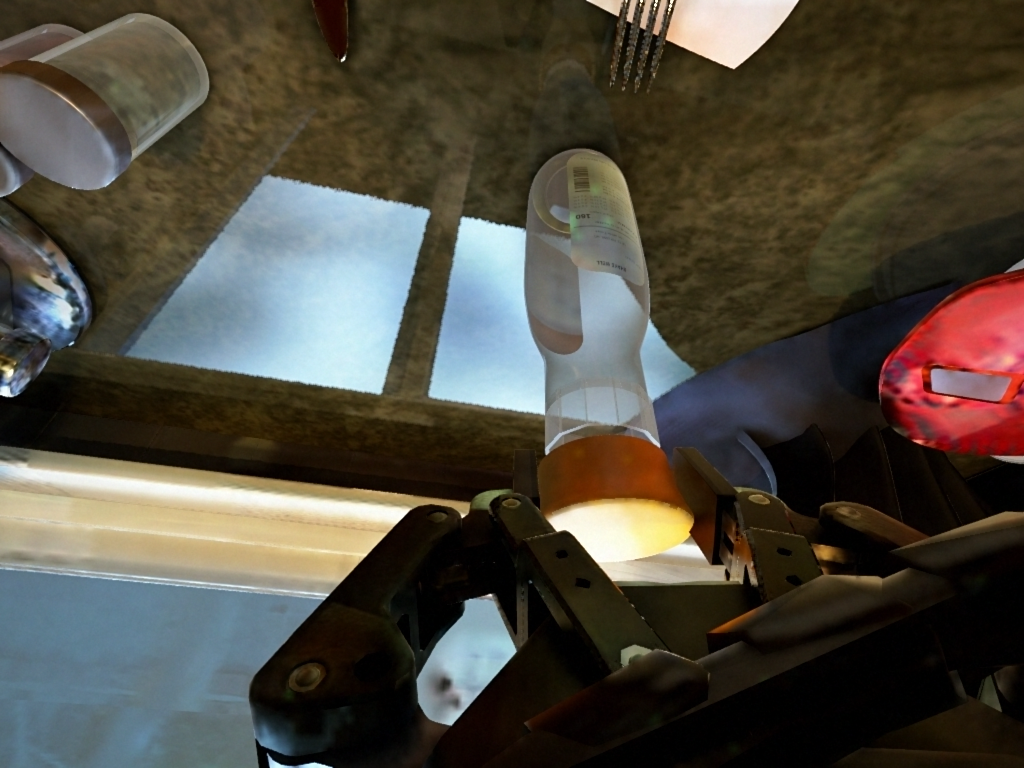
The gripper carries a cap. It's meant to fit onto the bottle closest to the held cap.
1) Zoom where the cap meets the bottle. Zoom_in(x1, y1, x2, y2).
zoom_in(460, 380, 680, 600)
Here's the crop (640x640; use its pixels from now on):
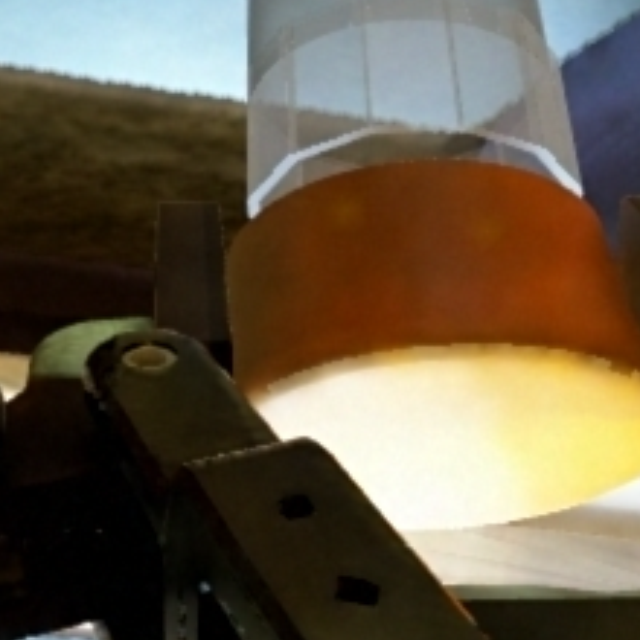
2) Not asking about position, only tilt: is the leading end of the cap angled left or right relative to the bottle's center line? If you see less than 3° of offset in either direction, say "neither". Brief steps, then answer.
Leading end at (412, 258)
20 mm back along its center line: (433, 418)
If it were straight, that would be at (426, 416)
The difference has a component of 6.9 px right
At about 9.1 px/mm, that's 6.9 / 9.1 = 0.8 mm
Its back end leans asin(0.8 / 20) = 2° that way, so its leading end points left
So: neither
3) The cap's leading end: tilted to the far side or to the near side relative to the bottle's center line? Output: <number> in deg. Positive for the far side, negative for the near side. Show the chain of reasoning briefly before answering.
Leading end at (412, 258)
20 mm back along its center line: (433, 418)
If it were straight, that would be at (426, 416)
The difference has a component of 2.2 px to the far side
At about 3.76 px/mm, that's 2.2 / 3.76 = 0.6 mm
Its back end leans asin(0.6 / 20) = 2° that way, so its leading end points to the near side
So: -2
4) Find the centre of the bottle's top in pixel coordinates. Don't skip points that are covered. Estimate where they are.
(411, 219)
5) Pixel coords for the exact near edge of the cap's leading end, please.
(403, 158)
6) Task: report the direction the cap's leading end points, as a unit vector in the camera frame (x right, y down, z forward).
[0.00, -0.78, 0.63]
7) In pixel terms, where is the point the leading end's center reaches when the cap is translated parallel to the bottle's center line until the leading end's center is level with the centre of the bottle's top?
(408, 219)
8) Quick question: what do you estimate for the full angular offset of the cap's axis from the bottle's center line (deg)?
3
